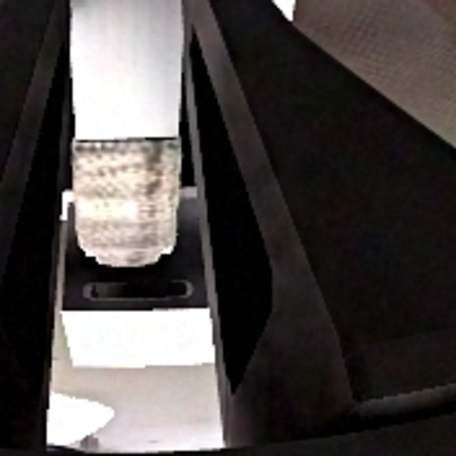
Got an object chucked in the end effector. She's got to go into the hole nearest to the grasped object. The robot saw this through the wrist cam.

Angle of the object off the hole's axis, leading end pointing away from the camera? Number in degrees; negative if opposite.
0
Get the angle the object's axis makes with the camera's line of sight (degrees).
31 degrees
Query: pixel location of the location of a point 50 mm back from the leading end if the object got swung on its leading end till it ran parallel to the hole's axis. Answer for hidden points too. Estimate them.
(117, 113)
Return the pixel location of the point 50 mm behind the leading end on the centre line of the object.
(126, 114)
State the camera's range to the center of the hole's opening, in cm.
19.4 cm
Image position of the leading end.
(127, 262)
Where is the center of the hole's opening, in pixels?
(138, 290)
